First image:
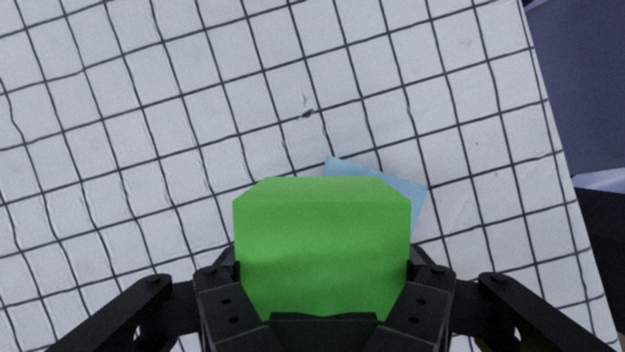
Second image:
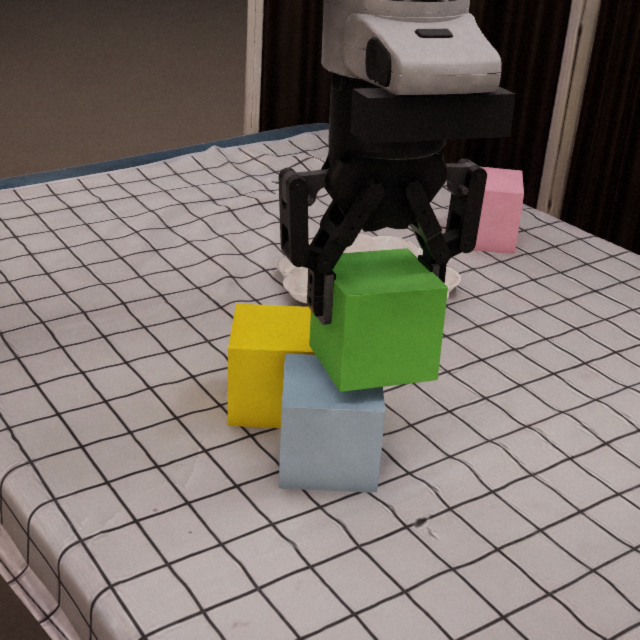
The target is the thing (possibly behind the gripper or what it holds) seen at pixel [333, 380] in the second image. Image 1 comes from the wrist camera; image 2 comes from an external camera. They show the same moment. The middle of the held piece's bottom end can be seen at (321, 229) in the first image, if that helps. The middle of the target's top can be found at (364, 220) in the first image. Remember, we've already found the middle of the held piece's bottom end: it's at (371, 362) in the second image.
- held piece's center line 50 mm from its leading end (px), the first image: (321, 261)
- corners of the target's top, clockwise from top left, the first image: (330, 155), (430, 186), (396, 283), (299, 253)
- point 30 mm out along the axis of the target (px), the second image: (335, 343)
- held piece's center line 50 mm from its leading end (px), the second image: (376, 298)
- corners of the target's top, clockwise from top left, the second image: (284, 352), (380, 357), (385, 411), (280, 406)
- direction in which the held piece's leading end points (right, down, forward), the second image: [-0.05, 0.90, 0.43]
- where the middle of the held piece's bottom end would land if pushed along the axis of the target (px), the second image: (370, 373)
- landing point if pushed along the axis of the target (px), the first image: (321, 225)

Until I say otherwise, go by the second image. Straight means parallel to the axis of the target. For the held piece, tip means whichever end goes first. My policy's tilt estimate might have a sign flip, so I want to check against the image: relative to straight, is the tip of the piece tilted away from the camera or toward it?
The tip is tilted toward the camera.

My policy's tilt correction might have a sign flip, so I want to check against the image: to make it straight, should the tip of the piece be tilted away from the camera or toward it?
The tip should be tilted away from the camera.

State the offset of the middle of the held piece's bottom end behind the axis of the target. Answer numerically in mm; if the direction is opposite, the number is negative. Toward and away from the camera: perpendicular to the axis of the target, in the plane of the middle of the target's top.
+13.9

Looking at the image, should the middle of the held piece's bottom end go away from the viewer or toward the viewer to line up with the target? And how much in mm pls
toward, 13.9 mm

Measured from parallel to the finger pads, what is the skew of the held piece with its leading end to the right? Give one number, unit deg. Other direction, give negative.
0

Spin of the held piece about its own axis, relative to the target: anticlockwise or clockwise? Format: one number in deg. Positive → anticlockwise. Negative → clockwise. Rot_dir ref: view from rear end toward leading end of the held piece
+18

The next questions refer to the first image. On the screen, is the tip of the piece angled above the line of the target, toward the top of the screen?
Yes

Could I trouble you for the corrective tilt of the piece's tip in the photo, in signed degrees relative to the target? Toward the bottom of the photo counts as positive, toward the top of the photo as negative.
+3°

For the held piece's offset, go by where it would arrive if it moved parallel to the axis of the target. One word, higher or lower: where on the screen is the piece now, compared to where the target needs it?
lower

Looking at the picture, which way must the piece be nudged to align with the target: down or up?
Up

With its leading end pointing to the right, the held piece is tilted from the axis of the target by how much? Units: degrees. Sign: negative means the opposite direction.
+1
